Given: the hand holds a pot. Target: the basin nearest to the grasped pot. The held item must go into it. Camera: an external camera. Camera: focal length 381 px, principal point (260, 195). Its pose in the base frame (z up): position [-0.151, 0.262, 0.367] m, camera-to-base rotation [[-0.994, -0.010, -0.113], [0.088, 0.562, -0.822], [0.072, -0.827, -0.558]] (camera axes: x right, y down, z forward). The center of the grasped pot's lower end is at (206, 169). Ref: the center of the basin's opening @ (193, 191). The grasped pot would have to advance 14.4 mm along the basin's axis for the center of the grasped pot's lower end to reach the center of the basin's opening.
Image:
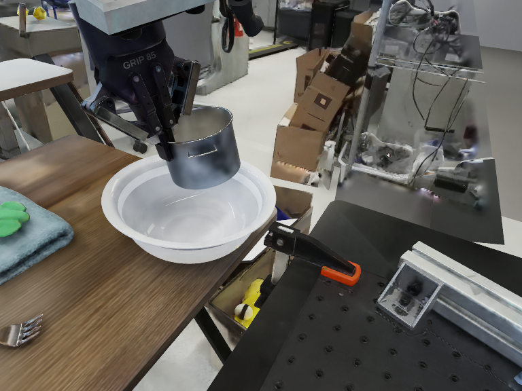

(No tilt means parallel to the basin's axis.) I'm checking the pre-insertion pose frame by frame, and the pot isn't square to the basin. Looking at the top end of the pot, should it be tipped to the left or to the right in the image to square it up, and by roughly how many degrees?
To the right, about 13°
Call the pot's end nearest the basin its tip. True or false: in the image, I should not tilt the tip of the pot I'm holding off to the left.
False
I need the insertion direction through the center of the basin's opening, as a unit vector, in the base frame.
[0.00, 0.00, -1.00]
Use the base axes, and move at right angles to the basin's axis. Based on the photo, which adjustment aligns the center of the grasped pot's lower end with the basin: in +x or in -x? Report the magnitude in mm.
15.0 mm +x
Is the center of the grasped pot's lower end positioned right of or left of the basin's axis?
Right
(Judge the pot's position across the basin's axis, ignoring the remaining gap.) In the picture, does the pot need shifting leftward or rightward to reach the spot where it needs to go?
It needs shifting leftward.
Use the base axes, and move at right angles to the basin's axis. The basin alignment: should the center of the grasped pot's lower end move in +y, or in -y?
+y
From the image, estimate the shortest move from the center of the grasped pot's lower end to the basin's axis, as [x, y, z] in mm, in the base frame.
[15.0, 29.9, 0.0]
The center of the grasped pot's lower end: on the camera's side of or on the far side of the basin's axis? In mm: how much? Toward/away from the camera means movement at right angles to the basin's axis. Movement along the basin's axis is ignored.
Unclear from this view: probably between 21.0 mm to the far side and 31.0 mm to the far side. A closer look or another angle would help.
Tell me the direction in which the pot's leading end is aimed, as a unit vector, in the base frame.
[-0.22, -0.02, -0.98]
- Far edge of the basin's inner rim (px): (193, 154)
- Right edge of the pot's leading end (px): (240, 162)
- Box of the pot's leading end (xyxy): [172, 151, 240, 190]
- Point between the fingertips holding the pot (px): (170, 157)
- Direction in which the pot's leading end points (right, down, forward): [0.15, 0.80, 0.58]
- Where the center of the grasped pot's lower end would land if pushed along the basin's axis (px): (206, 179)
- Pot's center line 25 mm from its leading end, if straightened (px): (206, 152)
